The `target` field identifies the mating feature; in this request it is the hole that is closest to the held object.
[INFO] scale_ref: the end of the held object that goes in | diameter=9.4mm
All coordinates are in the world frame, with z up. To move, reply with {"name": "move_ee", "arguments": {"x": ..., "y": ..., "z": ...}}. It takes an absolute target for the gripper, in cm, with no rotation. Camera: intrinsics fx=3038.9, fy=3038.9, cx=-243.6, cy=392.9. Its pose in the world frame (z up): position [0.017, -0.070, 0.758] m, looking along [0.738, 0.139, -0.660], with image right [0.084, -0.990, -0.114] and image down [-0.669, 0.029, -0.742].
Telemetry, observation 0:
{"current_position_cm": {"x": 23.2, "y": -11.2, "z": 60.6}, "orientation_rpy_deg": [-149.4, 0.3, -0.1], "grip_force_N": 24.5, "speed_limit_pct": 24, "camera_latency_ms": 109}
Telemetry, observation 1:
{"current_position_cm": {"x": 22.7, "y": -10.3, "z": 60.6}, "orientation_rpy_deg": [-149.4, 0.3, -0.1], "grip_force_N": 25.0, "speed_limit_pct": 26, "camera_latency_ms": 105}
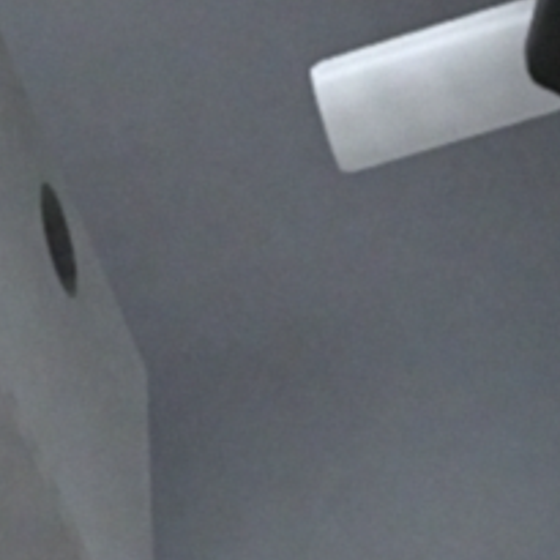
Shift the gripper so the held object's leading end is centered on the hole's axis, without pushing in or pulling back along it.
{"name": "move_ee", "arguments": {"x": 21.9, "y": -10.3, "z": 60.7}}

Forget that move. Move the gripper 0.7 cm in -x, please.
{"name": "move_ee", "arguments": {"x": 22.0, "y": -10.3, "z": 60.6}}

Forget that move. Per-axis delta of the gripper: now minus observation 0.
{"x": -0.5, "y": 0.9, "z": 0.0}
